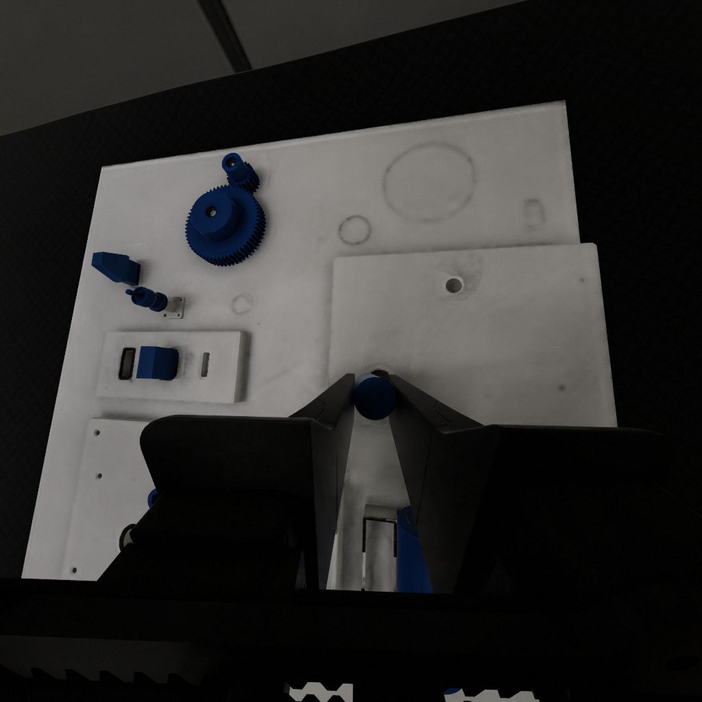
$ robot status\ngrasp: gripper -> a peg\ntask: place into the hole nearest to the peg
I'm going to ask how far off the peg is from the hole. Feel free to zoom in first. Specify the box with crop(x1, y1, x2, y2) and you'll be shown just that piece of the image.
crop(340, 350, 440, 450)
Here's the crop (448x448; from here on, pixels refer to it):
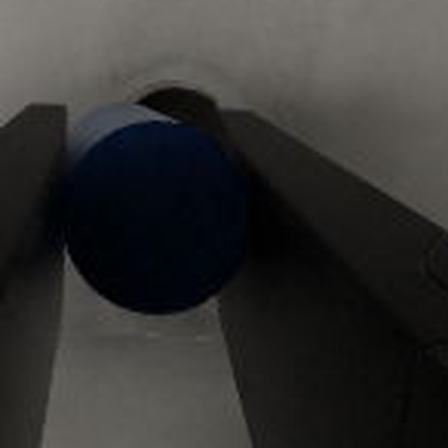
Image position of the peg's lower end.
(122, 164)
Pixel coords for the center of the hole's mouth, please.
(171, 147)
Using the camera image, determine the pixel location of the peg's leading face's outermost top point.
(122, 102)
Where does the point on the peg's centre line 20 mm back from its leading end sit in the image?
(133, 180)
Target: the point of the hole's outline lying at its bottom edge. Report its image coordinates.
(172, 214)
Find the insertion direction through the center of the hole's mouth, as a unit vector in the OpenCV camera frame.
[0.16, 0.13, 0.98]
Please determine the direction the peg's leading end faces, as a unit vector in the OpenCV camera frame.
[0.01, 0.06, 1.00]
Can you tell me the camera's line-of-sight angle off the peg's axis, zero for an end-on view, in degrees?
6
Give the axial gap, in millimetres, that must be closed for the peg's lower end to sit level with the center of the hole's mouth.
Unclear from nearly end-on: probably 0 to 10 mm. A side view would settle it.
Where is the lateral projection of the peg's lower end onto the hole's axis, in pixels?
(170, 147)
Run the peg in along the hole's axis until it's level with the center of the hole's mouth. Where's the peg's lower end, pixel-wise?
(124, 164)
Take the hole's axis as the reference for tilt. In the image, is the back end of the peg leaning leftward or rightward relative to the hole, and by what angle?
Rightward, 8°
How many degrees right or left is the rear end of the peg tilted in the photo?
8° right.
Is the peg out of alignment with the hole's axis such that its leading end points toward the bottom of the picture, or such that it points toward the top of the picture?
up
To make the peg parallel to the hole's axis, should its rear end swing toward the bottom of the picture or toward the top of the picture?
up
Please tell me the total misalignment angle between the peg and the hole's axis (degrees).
9
